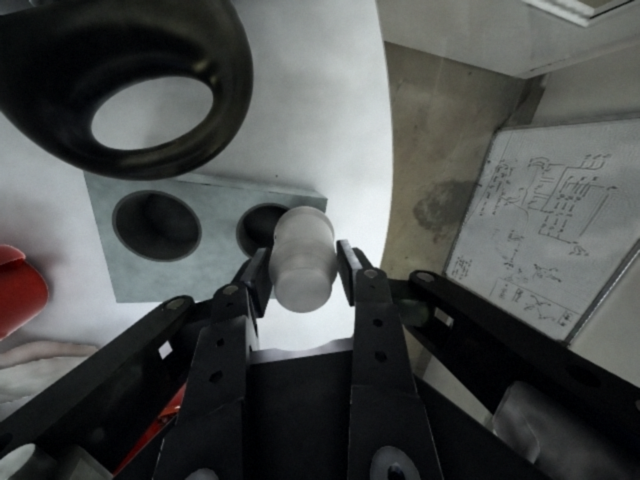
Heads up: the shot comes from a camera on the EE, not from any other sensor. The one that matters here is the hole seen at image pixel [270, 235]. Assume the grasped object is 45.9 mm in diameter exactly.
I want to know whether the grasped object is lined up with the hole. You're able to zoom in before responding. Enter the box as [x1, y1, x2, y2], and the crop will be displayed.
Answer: [220, 150, 410, 340]
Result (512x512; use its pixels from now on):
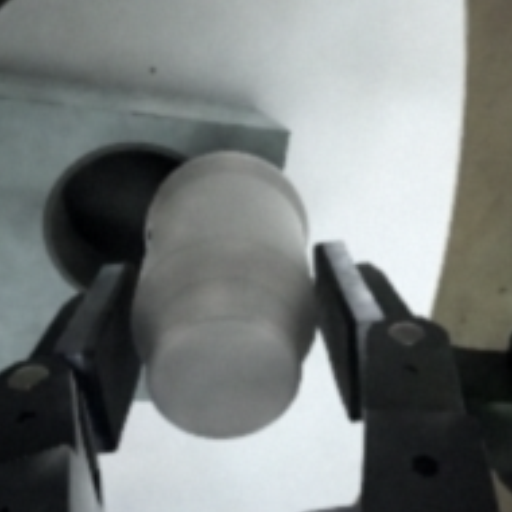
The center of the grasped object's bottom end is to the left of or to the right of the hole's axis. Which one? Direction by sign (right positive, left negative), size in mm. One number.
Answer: 25
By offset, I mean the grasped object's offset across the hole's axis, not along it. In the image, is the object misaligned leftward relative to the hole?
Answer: No
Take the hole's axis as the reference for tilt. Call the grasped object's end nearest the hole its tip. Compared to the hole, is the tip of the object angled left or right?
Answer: Right.
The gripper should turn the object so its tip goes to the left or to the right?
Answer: So the tip goes to the left.
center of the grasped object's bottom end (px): (228, 228)
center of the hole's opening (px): (137, 230)
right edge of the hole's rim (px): (216, 211)
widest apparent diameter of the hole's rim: 167 px
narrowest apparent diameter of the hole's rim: 152 px
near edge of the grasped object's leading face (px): (211, 151)
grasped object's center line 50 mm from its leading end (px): (229, 318)
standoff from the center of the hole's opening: 5 mm
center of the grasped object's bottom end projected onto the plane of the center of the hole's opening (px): (225, 222)
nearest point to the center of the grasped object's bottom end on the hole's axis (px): (137, 237)
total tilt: 9 degrees
